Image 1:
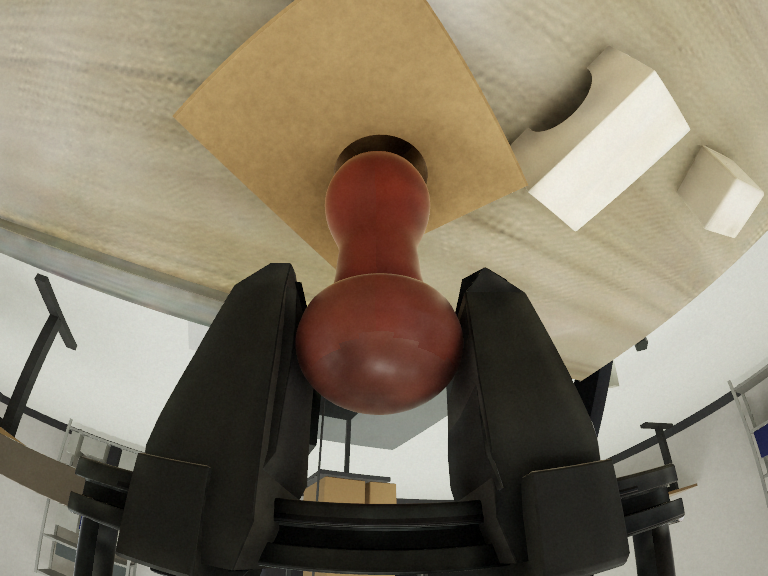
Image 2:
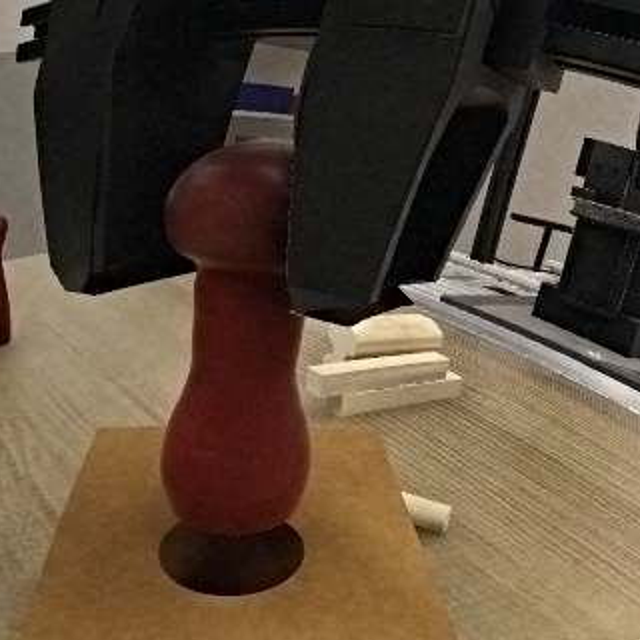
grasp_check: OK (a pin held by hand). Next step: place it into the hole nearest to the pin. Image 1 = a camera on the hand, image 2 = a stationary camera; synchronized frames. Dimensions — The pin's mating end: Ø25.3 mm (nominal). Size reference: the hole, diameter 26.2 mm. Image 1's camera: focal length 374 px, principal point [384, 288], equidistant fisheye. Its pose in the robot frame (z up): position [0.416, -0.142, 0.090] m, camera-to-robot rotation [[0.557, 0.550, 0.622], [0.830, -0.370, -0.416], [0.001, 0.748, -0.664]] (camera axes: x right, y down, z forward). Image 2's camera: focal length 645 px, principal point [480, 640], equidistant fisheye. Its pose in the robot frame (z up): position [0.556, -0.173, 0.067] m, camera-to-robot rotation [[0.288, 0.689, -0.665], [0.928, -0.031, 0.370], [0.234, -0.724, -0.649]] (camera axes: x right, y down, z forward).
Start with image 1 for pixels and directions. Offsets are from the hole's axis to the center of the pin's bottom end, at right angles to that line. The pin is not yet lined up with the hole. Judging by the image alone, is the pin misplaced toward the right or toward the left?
Toward the left

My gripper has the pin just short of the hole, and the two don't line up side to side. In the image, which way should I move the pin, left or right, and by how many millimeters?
Right, 0.8 mm
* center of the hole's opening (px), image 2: [231, 548]
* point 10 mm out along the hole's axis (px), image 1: [380, 196]
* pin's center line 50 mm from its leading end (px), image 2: [267, 195]
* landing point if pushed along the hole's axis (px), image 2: [233, 542]

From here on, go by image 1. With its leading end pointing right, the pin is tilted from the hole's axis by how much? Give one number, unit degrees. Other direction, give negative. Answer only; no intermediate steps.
-1

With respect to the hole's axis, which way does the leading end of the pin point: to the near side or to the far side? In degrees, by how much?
far side, 1 deg
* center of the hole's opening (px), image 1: [380, 176]
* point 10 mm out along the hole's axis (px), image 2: [231, 499]
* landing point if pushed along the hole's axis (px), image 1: [377, 171]
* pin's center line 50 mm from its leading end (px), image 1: [379, 361]
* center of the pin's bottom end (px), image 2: [233, 498]

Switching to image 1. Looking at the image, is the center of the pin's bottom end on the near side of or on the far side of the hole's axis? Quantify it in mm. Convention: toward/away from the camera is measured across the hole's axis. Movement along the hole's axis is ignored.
near side, 1.7 mm

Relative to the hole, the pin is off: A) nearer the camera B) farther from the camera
A
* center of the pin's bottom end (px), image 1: [377, 189]
